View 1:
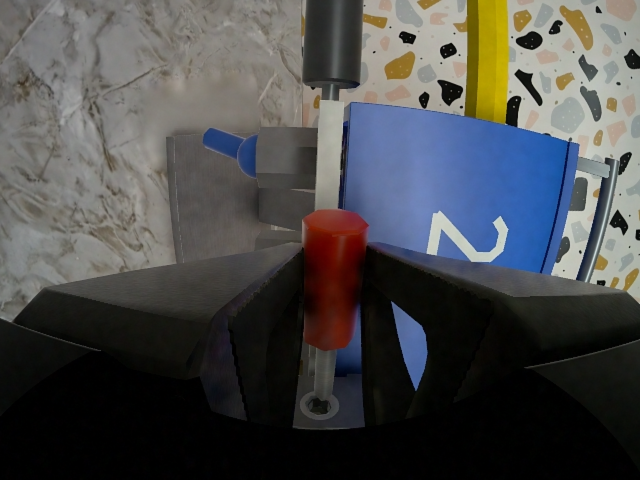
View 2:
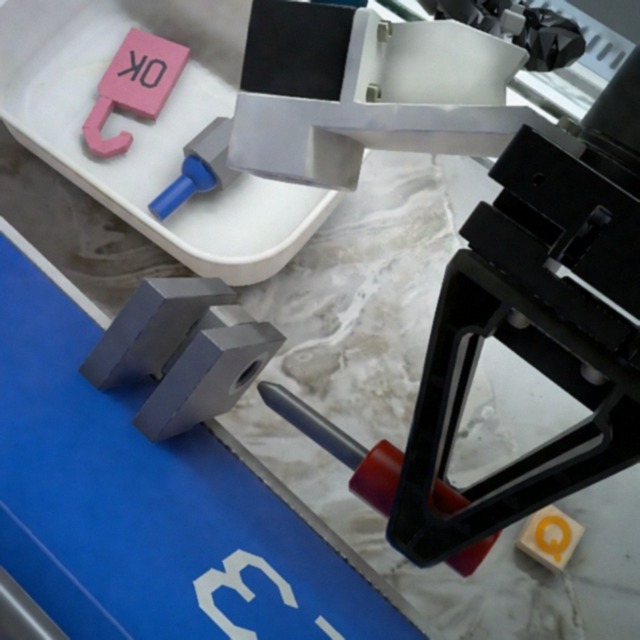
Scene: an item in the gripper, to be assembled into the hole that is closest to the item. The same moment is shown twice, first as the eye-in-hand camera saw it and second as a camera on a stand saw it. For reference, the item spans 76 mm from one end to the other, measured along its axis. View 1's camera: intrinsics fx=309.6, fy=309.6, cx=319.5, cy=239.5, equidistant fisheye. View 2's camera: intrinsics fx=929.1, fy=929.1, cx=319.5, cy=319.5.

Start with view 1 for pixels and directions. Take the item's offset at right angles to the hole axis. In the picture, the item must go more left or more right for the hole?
More left

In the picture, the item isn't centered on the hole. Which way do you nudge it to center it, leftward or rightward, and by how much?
Leftward, 1.0 mm

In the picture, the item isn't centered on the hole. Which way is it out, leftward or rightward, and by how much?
Rightward, 1.0 mm

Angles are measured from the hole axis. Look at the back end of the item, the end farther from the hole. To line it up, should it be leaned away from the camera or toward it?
Away

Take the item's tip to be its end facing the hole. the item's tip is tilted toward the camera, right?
no
